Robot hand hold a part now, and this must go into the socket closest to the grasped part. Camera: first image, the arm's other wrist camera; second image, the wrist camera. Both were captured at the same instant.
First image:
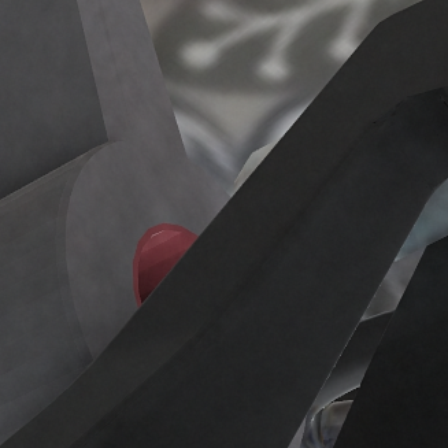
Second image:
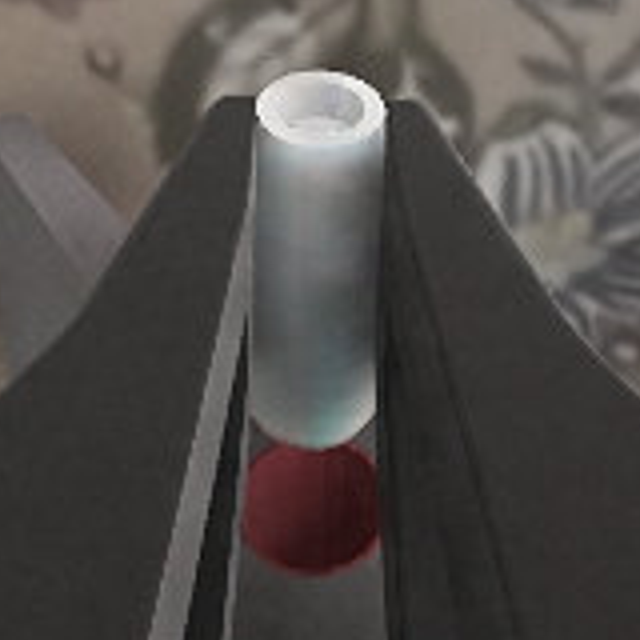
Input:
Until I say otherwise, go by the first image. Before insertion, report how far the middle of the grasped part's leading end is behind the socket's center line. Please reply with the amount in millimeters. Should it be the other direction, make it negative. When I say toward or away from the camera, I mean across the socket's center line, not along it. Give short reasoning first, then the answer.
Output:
The first image: leading end at (273, 231), socket at (194, 310)
The second image: leading end at (310, 403), socket at (312, 501)
Let g be the gap along the axis, d the offset away from the first image's camera, and s the offset downward in the first image
s ≈ -2.4 mm
In the first image it looks 7.0 mm out along the axis: 0.84 g + 0.54 d + 0.01 s = 7.0
In the second image it looks -0.2 mm across the axis (right is positive): 0.57 d + 0.82 s = -0.2
Solving: g = 6.4 mm, d = 3.1 mm
=> 3.1

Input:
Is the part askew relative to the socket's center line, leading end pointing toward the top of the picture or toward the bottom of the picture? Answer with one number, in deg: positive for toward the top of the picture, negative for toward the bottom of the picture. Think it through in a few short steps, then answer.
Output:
Leading end at (273, 231)
10 mm back along its center line: (396, 169)
If it were straight, that would be at (394, 171)
The difference has a component of 1.9 px toward the top of the picture
At about 15.28 px/mm, that's 1.9 / 15.28 = 0.1 mm
Its tail end leans asin(0.1 / 10) = 1° that way, so its leading end points toward the bottom of the picture
=> -1

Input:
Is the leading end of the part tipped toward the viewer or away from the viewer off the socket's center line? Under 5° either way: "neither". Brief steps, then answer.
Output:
Leading end at (273, 231)
10 mm back along its center line: (396, 169)
If it were straight, that would be at (394, 171)
The difference has a component of 3.3 px away from the viewer
At about 6.18 px/mm, that's 3.3 / 6.18 = 0.5 mm
Its tail end leans asin(0.5 / 10) = 3° that way, so its leading end points toward the viewer
=> neither
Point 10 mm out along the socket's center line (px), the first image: (313, 253)
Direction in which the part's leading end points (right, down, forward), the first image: [-0.82, 0.46, 0.34]
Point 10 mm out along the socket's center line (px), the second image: (313, 412)
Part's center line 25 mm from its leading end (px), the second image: (319, 144)
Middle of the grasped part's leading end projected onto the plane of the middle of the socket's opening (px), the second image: (310, 459)
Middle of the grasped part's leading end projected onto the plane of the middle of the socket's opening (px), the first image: (201, 267)
